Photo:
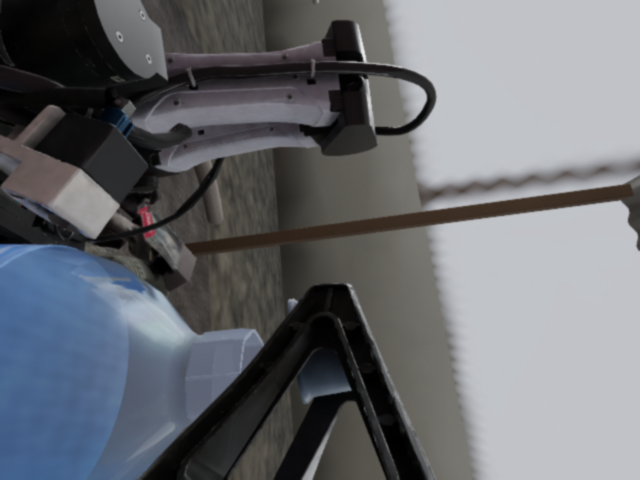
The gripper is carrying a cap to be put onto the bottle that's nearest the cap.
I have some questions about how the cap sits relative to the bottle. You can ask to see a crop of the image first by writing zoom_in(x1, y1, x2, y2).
zoom_in(210, 240, 400, 430)
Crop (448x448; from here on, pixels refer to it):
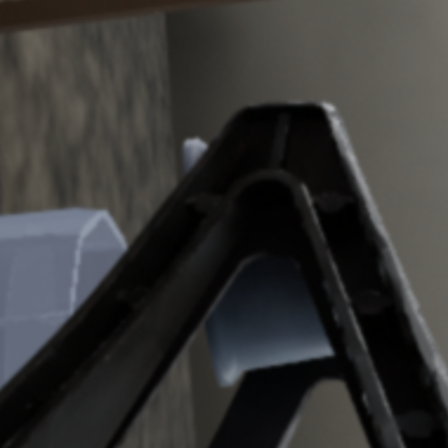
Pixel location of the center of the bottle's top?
x=108, y=315
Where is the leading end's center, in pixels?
x=203, y=259
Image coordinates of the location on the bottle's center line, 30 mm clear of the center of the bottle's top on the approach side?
x=329, y=293
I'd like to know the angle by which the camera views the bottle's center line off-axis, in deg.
73.0°
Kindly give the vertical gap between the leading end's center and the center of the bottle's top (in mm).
12 mm
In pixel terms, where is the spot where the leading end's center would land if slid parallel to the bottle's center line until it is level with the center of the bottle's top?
x=121, y=267
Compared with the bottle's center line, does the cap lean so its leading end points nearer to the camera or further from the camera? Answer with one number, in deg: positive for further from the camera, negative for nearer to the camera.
-6.2
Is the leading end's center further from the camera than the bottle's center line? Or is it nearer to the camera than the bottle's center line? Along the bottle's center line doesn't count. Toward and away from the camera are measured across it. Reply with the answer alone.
further
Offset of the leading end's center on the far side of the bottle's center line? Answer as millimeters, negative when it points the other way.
+7
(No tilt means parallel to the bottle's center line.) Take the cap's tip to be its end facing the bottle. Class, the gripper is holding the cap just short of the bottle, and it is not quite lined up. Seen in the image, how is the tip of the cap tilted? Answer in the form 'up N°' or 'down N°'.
down 3.9°
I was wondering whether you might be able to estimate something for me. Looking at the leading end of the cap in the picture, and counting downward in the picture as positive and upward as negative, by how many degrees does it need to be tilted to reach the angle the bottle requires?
-3.9°
